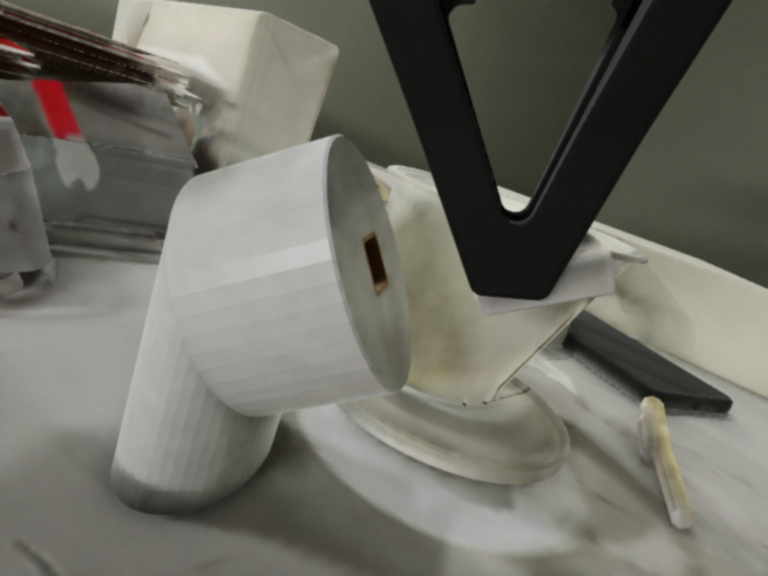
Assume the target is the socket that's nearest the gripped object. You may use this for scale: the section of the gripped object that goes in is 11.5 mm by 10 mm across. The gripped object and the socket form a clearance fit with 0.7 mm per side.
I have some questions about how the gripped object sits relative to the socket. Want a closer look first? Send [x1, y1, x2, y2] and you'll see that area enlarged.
[340, 150, 660, 470]
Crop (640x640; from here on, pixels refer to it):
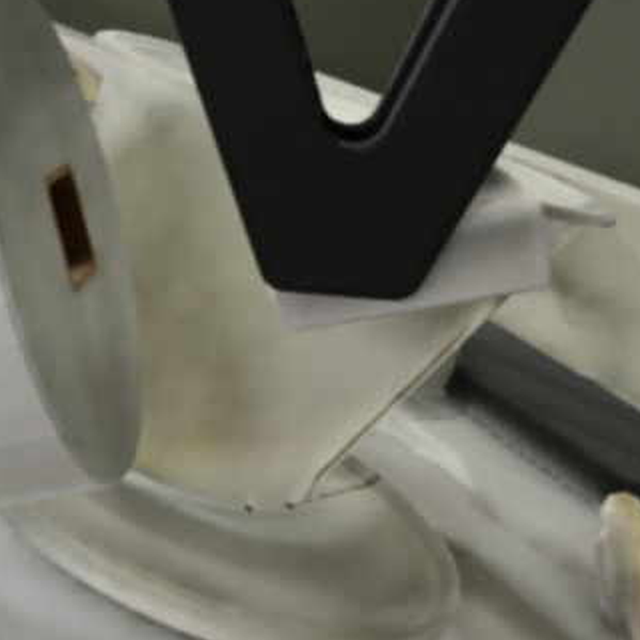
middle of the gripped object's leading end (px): (262,275)
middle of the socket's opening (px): (72,225)
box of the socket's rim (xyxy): [46, 170, 94, 285]
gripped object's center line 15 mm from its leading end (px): (407,244)
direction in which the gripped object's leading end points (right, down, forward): [-0.95, 0.21, 0.22]
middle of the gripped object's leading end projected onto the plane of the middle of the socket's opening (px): (78,314)
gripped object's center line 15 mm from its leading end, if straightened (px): (407,244)
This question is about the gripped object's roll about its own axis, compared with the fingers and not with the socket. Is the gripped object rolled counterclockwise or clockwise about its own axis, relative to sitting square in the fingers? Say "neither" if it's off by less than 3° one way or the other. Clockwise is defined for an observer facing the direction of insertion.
counterclockwise
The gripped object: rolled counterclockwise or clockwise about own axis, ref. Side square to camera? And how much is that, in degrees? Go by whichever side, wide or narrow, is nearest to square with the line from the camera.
24° counterclockwise
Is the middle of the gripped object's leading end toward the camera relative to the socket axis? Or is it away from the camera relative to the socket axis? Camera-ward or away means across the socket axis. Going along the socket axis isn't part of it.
toward
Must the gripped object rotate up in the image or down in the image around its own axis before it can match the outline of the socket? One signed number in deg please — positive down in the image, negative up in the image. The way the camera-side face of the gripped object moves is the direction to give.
-13
